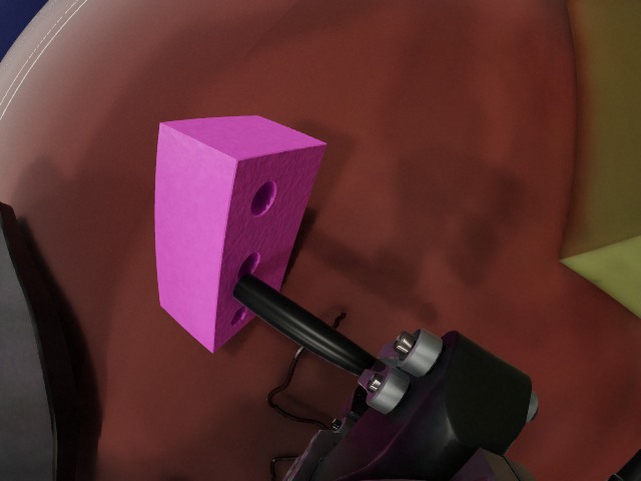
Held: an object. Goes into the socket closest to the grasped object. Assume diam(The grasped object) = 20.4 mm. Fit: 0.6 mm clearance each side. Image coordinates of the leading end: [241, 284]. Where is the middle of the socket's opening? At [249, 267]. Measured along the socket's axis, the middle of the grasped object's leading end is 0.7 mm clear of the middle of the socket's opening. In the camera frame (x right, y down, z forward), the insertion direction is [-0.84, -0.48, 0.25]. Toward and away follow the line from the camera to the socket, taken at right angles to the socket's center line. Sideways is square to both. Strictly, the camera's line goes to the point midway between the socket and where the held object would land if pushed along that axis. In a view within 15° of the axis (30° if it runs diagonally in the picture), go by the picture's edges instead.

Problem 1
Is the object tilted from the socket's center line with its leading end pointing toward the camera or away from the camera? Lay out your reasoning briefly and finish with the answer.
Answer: If it were straight, the object would be seen about 67° from end-on
It's seen about 70° from end-on
Its tail end leans 70 - 67 = 3° away from the camera, so its leading end points toward the camera
Answer: Toward
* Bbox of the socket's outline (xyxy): [237, 252, 259, 281]
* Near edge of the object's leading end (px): [237, 282]
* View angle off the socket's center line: 66 degrees
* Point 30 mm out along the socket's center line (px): [287, 293]
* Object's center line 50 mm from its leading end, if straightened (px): [306, 329]
